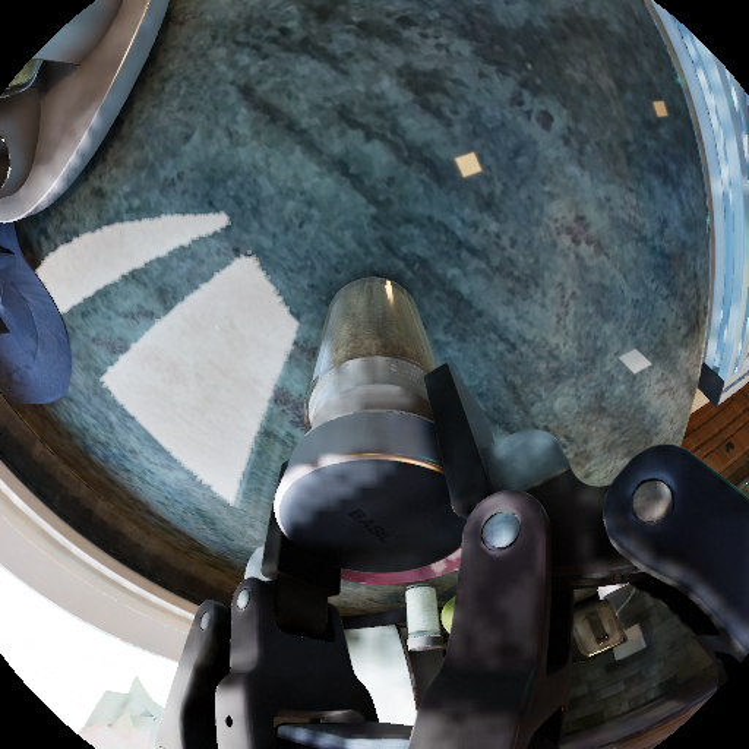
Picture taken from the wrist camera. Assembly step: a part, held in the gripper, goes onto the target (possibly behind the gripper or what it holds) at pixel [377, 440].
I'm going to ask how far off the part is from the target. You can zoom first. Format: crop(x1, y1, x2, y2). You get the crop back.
crop(220, 300, 500, 580)
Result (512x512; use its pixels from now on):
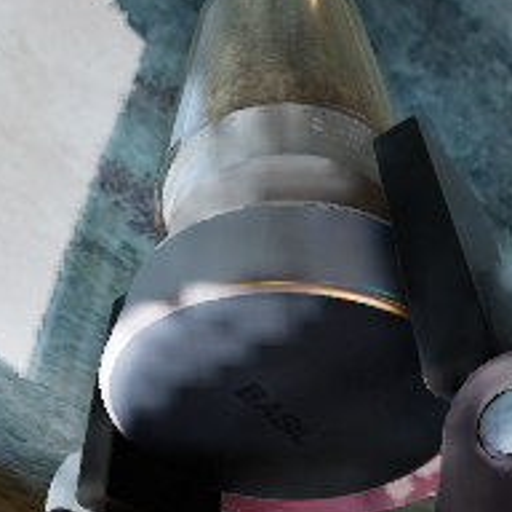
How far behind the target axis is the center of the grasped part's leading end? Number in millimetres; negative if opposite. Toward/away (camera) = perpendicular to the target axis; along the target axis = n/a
0.3
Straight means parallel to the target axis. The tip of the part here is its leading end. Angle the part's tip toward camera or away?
toward
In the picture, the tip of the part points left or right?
right
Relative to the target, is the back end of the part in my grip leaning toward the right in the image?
No
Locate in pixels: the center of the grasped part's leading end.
[292, 335]
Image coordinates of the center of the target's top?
[287, 257]
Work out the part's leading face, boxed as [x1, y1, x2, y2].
[128, 197, 457, 427]
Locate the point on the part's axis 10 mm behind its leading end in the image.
[291, 394]
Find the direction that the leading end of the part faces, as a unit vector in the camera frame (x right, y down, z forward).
[0.03, -0.47, 0.88]
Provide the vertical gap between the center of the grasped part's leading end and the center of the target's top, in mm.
14.3 mm
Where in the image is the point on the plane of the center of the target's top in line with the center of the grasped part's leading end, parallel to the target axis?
[290, 259]
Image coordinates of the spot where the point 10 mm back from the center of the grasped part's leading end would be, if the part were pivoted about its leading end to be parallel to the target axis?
[294, 398]
